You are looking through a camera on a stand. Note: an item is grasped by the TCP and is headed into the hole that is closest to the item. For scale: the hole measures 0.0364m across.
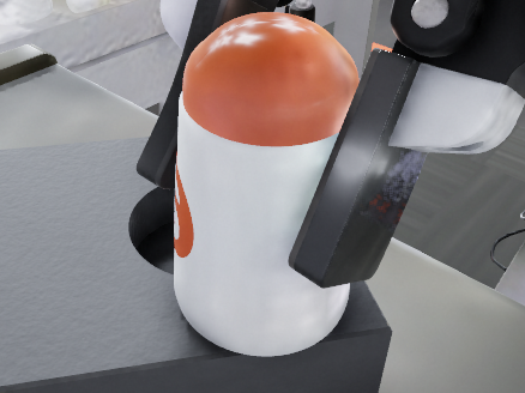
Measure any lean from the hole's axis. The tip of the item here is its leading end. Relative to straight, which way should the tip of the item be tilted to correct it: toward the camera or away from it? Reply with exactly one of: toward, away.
toward

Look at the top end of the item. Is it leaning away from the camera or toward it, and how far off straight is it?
Toward the camera, 2 degrees

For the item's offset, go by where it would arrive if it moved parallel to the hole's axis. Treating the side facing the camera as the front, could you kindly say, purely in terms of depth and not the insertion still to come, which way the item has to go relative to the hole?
Toward the back

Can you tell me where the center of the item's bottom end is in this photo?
(260, 285)

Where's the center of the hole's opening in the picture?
(207, 222)

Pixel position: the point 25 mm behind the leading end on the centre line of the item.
(265, 190)

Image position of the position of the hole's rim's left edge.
(129, 218)

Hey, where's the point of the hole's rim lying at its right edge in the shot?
(286, 227)

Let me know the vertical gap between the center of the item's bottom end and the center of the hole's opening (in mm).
1

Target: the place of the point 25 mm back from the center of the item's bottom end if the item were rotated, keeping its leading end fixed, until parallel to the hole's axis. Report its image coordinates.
(268, 187)

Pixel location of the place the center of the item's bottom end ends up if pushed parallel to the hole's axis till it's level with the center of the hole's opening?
(260, 289)
